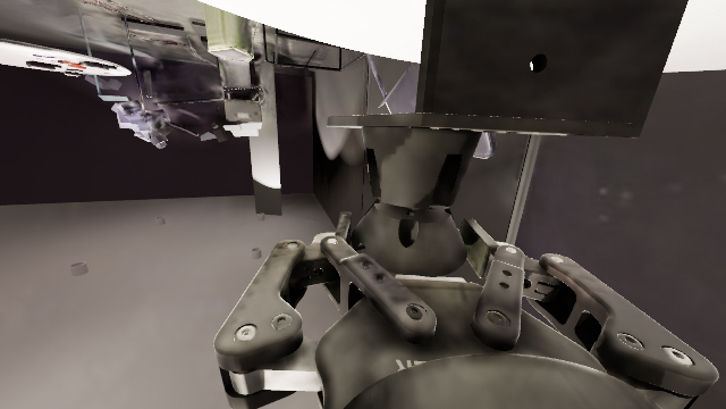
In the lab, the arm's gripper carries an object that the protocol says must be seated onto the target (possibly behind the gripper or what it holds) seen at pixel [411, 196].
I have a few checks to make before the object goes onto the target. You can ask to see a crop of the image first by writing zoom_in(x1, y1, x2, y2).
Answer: zoom_in(330, 140, 480, 290)
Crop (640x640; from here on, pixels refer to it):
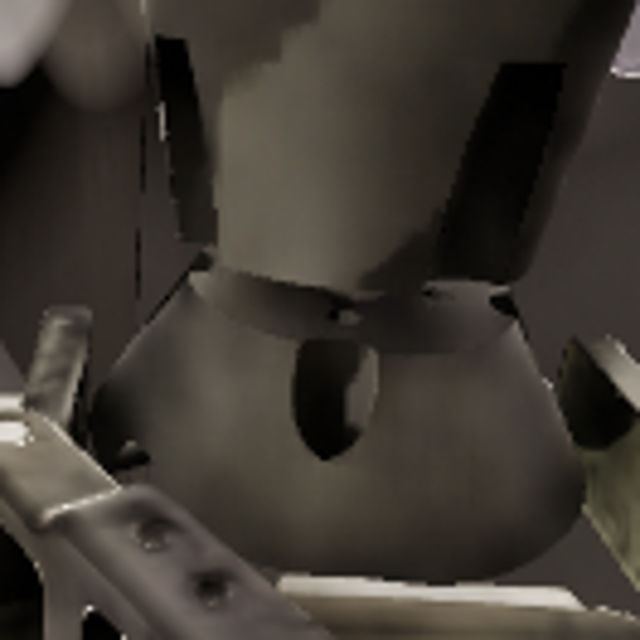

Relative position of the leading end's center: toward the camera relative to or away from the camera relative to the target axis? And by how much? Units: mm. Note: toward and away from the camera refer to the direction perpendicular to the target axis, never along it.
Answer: Hard to tell from this view: somewhere between 3 mm away and 15 mm away. A closer look or another angle would help.

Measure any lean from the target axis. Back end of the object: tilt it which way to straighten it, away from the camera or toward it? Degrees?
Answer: Toward the camera, 5°

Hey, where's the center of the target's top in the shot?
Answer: x=349, y=241

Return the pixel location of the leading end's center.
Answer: x=349, y=282

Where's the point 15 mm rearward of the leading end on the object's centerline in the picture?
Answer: x=336, y=373

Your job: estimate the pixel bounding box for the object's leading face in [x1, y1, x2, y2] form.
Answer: [184, 226, 522, 359]

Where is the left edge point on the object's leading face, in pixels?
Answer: x=185, y=261

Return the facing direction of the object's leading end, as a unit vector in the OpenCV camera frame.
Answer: [0.05, -0.92, -0.38]

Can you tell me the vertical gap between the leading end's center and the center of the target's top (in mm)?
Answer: 8

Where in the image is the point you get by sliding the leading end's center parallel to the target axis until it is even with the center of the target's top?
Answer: x=354, y=231

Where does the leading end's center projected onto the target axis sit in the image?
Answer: x=343, y=294

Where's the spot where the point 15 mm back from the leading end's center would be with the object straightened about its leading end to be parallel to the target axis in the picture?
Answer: x=338, y=377

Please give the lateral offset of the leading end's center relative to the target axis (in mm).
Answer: 6
